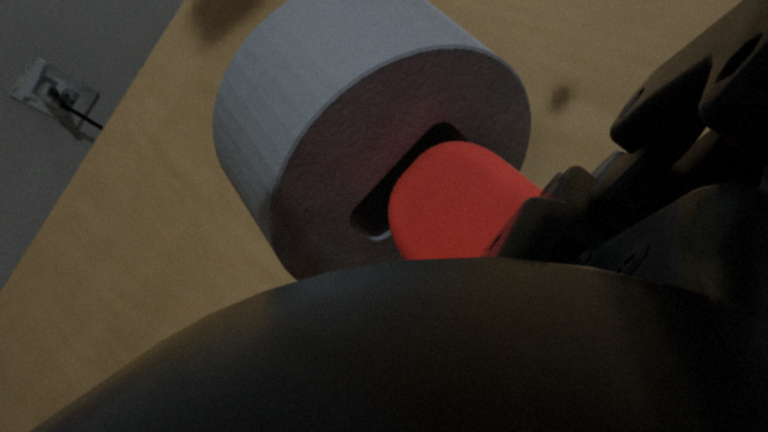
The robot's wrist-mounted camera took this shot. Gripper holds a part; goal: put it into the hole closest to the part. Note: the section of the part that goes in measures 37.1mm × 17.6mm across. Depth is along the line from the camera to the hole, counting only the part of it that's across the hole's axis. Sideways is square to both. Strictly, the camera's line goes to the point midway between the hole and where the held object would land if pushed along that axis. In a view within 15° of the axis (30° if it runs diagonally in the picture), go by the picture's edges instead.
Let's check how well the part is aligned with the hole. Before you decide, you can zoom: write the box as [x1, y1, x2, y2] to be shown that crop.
[270, 40, 530, 300]
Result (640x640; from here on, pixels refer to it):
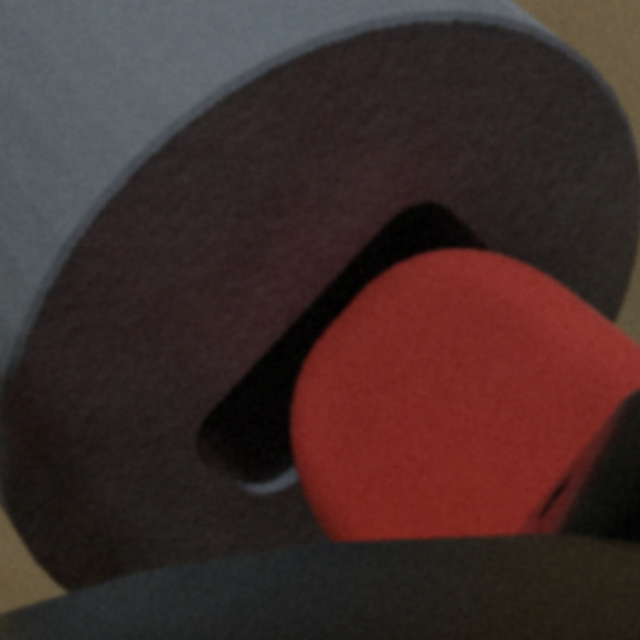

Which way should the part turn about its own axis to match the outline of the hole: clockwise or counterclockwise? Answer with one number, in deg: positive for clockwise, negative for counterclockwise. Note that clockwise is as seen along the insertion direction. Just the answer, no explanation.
1

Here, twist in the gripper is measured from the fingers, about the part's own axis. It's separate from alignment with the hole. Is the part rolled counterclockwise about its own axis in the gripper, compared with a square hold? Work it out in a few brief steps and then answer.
Across its leading end, its midline runs from [317, 393] to [432, 270]
Square in the fingers, that would run from [324, 397] to [425, 265]
So it's rolled about 8° clockwise
Answer: no

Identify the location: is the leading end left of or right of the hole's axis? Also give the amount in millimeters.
right, 4.0 mm

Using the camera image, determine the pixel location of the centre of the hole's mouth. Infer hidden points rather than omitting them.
[344, 353]

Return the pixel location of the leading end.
[374, 332]

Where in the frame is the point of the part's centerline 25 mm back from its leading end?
[504, 470]

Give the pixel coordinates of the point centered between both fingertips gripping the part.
[629, 600]

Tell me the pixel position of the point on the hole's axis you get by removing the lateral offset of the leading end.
[346, 356]

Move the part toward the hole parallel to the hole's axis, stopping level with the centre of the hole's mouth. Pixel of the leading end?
[372, 329]

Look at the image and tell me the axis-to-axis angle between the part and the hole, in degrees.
1 deg
